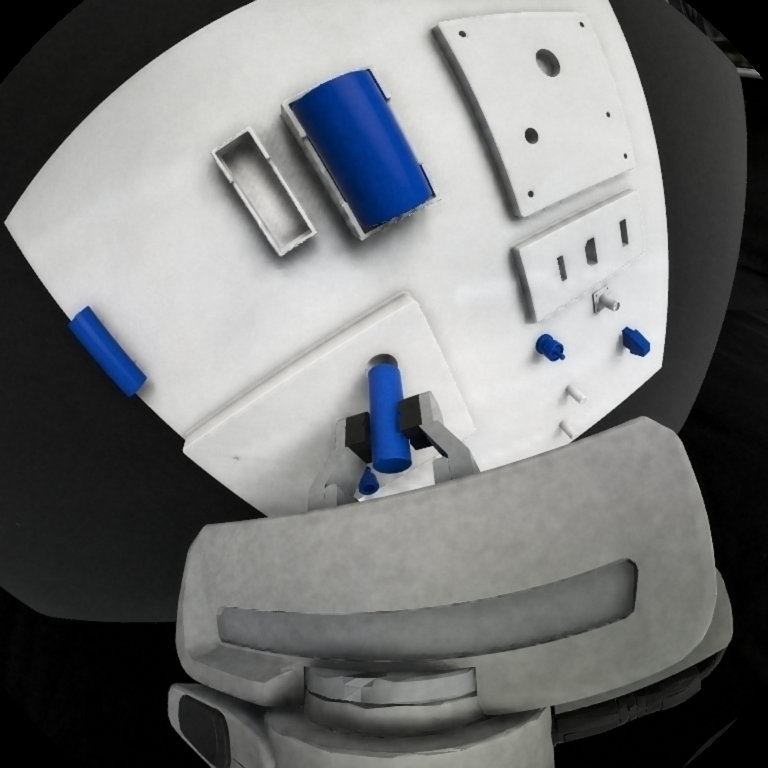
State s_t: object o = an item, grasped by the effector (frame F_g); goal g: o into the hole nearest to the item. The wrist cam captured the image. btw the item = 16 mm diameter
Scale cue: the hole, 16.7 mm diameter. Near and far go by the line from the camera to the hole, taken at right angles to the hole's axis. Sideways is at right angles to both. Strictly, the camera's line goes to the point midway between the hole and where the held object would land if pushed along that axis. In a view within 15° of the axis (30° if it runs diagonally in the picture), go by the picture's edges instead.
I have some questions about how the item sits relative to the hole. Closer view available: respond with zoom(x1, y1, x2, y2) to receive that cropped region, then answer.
zoom(290, 300, 480, 490)
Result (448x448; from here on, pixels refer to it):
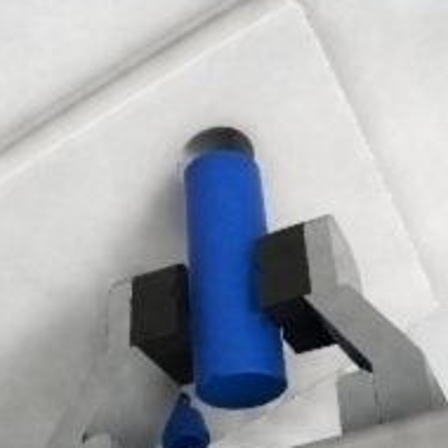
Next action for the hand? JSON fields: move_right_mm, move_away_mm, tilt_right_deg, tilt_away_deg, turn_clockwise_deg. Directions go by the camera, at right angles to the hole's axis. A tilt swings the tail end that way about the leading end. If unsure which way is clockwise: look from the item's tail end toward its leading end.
{"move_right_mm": 0.3, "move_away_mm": 0.5, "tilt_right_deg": 17, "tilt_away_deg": -13, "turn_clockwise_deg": 0}
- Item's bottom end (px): (221, 174)
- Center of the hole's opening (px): (216, 162)
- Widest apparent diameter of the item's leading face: 77 px
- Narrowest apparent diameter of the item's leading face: 50 px
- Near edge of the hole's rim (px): (200, 132)
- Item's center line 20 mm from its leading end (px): (229, 254)
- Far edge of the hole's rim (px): (231, 190)
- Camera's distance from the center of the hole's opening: 16.9 cm
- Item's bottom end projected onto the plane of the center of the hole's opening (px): (214, 161)
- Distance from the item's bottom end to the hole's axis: 1 mm
